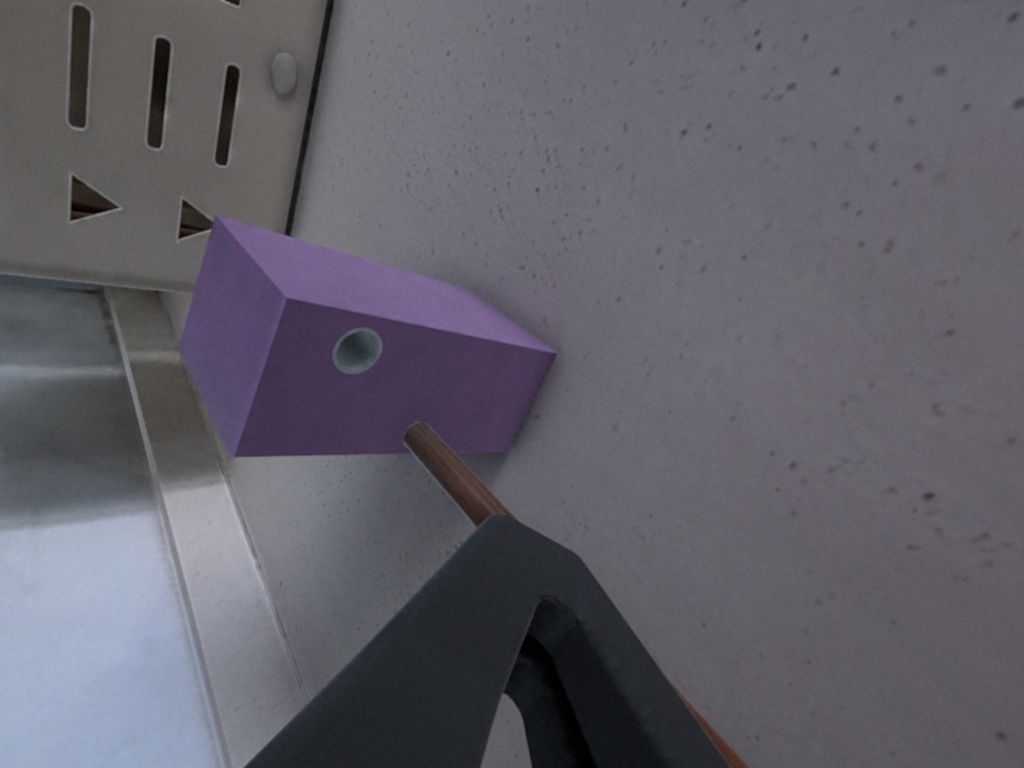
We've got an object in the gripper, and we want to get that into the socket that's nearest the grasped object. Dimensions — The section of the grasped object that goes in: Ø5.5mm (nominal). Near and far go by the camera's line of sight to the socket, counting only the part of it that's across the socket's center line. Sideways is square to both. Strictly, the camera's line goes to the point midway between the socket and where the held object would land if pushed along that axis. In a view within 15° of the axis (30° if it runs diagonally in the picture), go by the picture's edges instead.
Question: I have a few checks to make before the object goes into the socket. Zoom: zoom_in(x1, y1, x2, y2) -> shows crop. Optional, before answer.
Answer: zoom_in(250, 290, 510, 550)
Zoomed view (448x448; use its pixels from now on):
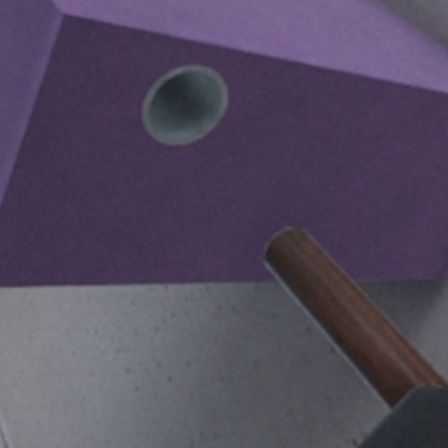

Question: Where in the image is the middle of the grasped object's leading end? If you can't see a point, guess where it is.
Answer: (280, 241)

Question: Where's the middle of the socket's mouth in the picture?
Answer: (186, 105)

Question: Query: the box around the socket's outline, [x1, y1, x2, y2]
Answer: [149, 71, 221, 139]

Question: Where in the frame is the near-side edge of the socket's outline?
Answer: (164, 81)

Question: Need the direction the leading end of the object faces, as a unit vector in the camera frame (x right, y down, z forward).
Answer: [-0.67, -0.63, 0.40]

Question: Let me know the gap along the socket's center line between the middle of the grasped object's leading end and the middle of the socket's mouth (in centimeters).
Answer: 2.7

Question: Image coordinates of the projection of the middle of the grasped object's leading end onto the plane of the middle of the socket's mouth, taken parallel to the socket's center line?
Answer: (160, 105)

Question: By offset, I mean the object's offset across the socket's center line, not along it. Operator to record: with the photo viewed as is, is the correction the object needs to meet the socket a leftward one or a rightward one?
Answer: Rightward

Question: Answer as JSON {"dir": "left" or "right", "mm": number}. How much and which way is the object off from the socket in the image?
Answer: {"dir": "left", "mm": 2}

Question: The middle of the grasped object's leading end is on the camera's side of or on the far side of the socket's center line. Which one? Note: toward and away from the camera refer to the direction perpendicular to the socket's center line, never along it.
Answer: camera's side

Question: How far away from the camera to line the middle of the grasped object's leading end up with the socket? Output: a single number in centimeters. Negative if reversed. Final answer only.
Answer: 0.2

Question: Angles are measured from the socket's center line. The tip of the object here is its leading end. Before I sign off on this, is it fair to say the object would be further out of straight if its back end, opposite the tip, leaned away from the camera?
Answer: Yes

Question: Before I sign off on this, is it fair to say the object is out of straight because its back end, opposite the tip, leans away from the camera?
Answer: Yes

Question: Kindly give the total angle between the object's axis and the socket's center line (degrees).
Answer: 14.0
